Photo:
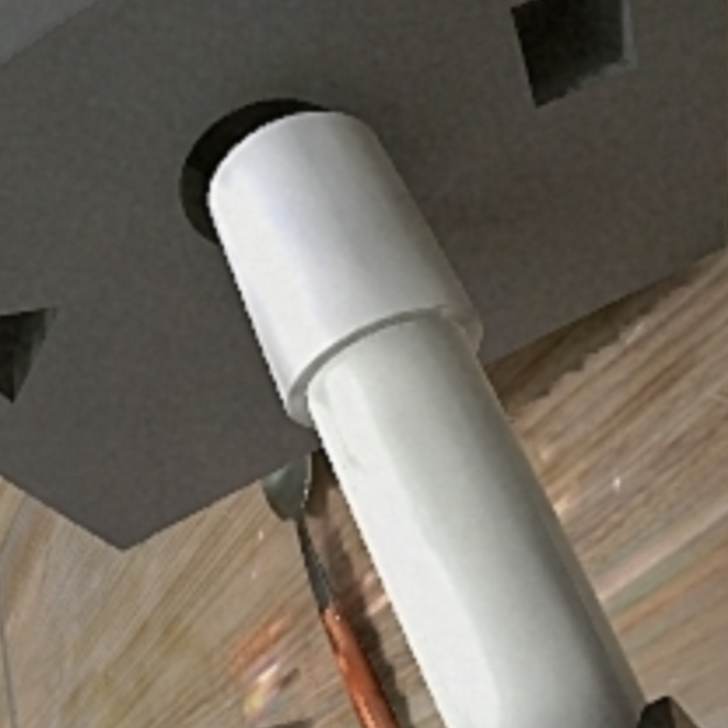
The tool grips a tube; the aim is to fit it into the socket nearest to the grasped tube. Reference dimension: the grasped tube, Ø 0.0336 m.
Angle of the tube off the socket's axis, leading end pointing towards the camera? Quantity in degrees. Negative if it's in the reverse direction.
+13

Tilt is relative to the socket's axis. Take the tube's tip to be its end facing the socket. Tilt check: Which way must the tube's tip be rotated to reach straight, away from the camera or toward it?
The tip must be rotated 13° away from the camera.

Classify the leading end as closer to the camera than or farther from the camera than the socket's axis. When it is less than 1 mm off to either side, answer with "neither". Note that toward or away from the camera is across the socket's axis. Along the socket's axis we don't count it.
Closer

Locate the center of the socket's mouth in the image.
[270, 180]

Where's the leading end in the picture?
[296, 180]

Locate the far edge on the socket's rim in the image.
[299, 243]

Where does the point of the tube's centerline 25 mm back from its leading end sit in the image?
[343, 280]

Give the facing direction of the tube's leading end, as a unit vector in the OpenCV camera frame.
[-0.40, -0.86, 0.30]

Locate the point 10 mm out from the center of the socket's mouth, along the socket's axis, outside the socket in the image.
[282, 208]

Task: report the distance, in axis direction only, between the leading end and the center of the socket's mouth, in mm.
6.3

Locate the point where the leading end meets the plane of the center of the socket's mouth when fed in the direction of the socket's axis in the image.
[288, 163]

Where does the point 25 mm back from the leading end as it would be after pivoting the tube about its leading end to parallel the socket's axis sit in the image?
[333, 261]
